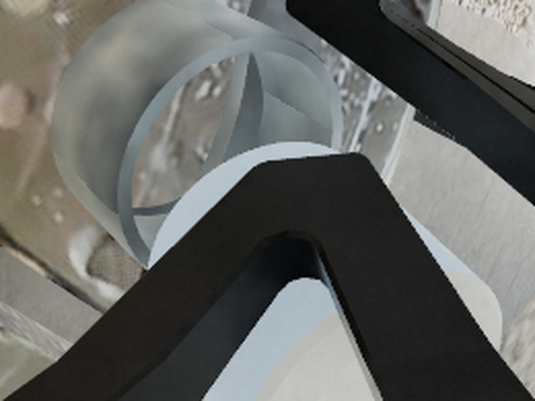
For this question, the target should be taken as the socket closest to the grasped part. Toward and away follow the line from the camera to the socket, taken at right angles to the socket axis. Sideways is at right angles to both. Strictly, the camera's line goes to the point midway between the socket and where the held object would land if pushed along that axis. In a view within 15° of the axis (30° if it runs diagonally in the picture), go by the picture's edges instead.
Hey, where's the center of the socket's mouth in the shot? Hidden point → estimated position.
[239, 167]
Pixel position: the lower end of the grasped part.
[261, 247]
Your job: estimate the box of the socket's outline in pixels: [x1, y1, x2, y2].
[131, 51, 332, 273]
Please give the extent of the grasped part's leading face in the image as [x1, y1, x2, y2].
[144, 137, 367, 344]
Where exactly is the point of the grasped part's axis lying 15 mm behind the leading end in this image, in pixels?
[313, 312]
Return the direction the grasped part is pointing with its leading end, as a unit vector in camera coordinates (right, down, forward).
[-0.47, -0.46, 0.76]
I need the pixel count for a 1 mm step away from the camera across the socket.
5.0
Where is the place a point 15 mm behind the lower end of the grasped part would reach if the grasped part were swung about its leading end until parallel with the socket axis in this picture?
[330, 303]
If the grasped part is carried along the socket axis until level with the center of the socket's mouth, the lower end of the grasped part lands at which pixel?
[223, 216]
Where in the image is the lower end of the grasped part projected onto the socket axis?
[278, 196]
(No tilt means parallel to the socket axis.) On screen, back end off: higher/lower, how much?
Lower, 8°
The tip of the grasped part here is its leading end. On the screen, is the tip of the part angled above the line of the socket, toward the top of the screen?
Yes
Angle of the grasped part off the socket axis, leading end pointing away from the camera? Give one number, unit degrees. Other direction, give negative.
6
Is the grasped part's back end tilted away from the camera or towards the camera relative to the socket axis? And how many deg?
6 degrees towards
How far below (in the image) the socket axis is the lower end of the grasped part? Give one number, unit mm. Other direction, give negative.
7
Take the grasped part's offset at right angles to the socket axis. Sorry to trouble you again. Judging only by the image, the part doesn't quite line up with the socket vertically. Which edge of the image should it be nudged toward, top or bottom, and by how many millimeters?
Top, 7 mm
